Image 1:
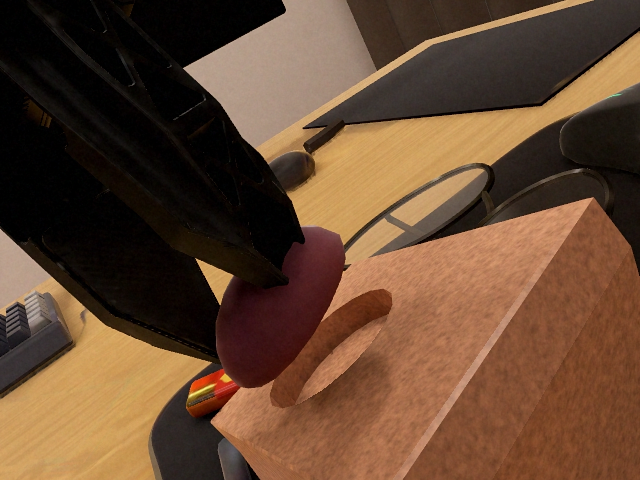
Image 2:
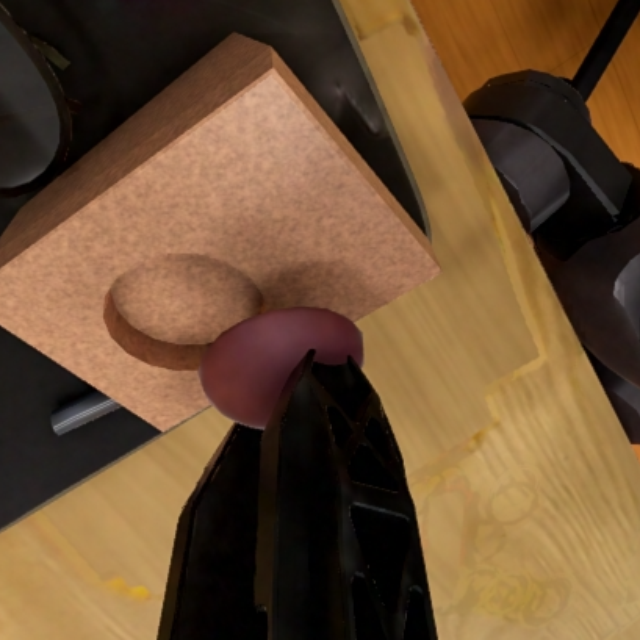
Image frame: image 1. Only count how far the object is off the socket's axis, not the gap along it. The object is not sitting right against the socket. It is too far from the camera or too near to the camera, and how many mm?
Too near to the camera, by 26.7 mm.

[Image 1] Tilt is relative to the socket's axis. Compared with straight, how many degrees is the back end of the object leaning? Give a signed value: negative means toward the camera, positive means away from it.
-3°

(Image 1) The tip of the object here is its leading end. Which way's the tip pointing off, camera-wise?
Away from the camera.

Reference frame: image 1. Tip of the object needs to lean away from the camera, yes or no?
No

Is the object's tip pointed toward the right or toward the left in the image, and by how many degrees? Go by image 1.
Toward the right, 14°
